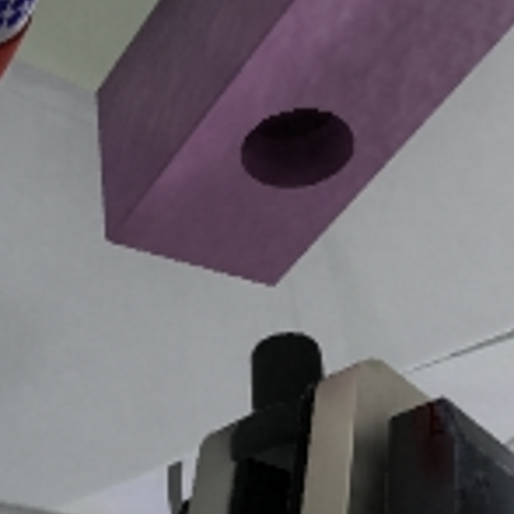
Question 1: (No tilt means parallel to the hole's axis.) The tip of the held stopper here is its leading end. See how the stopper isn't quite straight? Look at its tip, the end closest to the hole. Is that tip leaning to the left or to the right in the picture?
Right

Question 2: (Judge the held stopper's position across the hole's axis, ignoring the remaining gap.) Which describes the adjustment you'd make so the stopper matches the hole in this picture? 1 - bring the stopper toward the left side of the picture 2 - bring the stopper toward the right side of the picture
2

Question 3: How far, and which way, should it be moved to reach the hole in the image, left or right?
5 mm right

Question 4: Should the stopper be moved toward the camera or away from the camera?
toward the camera
